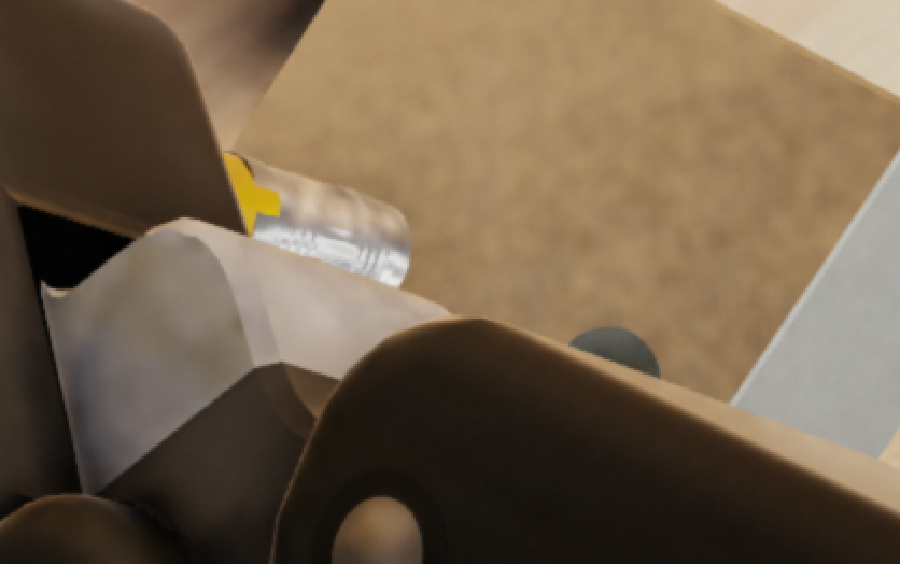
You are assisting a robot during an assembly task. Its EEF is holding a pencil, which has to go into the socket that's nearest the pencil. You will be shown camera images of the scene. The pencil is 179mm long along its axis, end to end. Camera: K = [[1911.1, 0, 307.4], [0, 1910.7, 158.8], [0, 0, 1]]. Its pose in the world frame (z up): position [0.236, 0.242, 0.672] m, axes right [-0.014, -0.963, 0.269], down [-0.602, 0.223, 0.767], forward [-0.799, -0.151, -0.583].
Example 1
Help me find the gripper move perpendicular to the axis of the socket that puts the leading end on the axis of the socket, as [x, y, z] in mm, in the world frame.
[0.1, -0.1, 2.8]
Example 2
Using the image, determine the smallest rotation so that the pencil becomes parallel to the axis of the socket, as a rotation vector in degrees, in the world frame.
[-3, 4, -5]
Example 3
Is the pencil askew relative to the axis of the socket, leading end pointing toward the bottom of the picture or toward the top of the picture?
Up
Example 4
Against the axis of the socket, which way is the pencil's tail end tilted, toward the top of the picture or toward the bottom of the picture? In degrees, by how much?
7° down
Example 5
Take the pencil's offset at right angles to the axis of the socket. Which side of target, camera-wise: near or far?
Far.
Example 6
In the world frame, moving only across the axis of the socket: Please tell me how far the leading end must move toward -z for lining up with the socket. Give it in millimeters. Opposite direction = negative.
-2.8
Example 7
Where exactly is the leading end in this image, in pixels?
(371, 255)
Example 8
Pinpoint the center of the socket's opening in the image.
(600, 389)
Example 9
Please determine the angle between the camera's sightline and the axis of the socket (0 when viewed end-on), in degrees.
34
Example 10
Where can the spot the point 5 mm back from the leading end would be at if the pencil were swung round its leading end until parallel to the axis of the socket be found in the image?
(327, 233)
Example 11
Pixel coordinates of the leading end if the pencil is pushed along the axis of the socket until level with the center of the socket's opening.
(587, 361)
